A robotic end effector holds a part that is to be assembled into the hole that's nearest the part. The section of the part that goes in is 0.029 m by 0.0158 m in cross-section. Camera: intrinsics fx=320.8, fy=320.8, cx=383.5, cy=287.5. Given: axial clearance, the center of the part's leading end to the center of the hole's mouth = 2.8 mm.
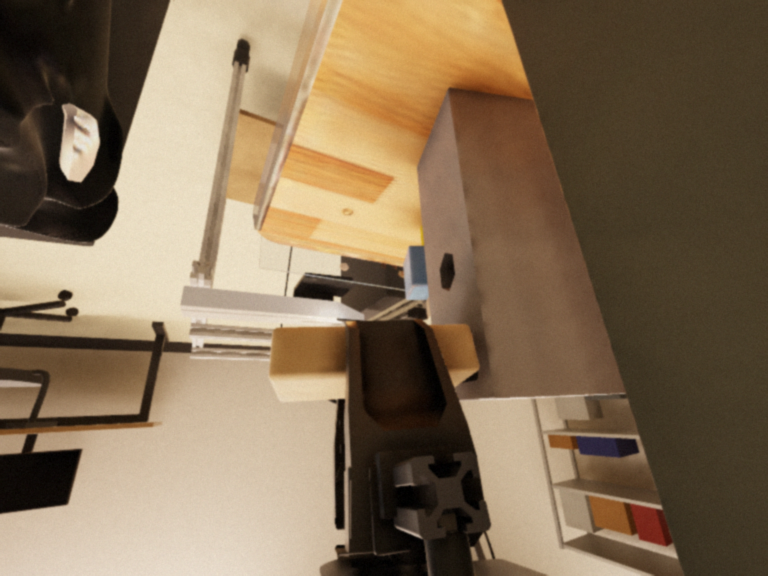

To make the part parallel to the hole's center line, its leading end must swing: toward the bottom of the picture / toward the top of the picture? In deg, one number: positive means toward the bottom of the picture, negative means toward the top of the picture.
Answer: 1
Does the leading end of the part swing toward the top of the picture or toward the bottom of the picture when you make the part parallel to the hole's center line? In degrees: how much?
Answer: Down, 1°
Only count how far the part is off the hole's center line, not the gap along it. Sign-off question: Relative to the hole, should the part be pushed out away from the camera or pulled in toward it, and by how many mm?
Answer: Out away from the camera, 8.6 mm
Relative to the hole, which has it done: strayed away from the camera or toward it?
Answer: toward
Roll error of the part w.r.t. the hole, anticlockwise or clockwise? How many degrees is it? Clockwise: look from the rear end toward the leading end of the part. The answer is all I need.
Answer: Anticlockwise, 11°
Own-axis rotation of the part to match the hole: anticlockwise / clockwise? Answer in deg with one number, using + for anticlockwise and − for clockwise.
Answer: -11
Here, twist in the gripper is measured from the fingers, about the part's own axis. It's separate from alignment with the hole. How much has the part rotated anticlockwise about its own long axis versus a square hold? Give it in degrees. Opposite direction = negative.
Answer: -1
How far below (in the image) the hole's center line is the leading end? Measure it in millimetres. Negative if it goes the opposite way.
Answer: 0.4
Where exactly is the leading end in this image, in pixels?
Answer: [459, 360]
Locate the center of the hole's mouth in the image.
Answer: [457, 359]
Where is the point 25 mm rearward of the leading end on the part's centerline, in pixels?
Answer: [389, 362]
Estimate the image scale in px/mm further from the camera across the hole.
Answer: 1.1
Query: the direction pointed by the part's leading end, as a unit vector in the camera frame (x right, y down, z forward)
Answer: [0.98, 0.01, 0.19]
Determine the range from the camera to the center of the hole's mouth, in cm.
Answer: 12.7 cm
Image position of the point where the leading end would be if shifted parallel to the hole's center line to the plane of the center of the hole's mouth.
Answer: [467, 360]
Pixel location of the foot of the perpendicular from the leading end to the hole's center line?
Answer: [450, 359]
